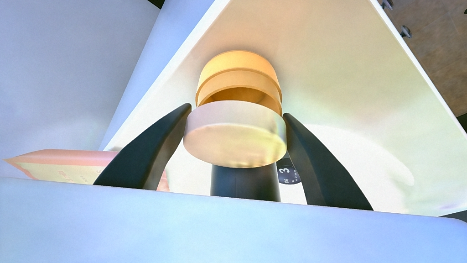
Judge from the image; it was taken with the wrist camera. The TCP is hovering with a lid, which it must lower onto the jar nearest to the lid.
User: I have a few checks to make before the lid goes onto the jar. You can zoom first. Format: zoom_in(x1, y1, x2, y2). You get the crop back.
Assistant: zoom_in(150, 50, 300, 200)
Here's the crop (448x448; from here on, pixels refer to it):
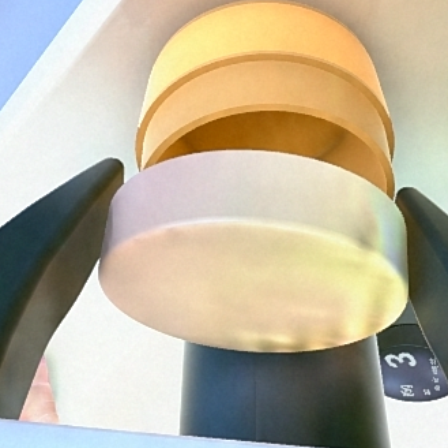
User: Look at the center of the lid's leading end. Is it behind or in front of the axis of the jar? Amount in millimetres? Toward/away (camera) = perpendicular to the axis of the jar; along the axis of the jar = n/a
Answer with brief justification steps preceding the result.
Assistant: Leading end at (256, 235), jar at (266, 202)
Gap along the axis ≈ 11.7 mm
Pushed straight on, it lands at (255, 200)
Its miss has a component of 2.2 px toward the viewer
Scale that way ≈ 2.6 px/mm
Offset = 2.2 / 2.6 = 0.8 mm
=> In front, 0.8 mm
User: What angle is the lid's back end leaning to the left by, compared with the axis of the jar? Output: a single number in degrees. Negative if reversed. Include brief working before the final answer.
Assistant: Leading end at (256, 235)
10 mm back along its center line: (253, 272)
If it were straight, that would be at (257, 268)
The difference has a component of 3.8 px to the left
At about 4.19 px/mm, that's 3.8 / 4.19 = 0.9 mm
Its back end leans asin(0.9 / 10) = 5° that way, so its leading end points to the right
=> +5
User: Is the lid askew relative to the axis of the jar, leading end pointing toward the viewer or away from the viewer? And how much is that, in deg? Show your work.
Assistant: Leading end at (256, 235)
10 mm back along its center line: (253, 272)
If it were straight, that would be at (257, 268)
The difference has a component of 4.3 px away from the viewer
At about 2.48 px/mm, that's 4.3 / 2.48 = 1.7 mm
Its back end leans asin(1.7 / 10) = 10° that way, so its leading end points toward the viewer
=> Toward, 10 deg
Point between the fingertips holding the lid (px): (256, 213)
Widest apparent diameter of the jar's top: 257 px
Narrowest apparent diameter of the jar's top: 172 px
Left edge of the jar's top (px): (138, 206)
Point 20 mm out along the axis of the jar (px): (268, 264)
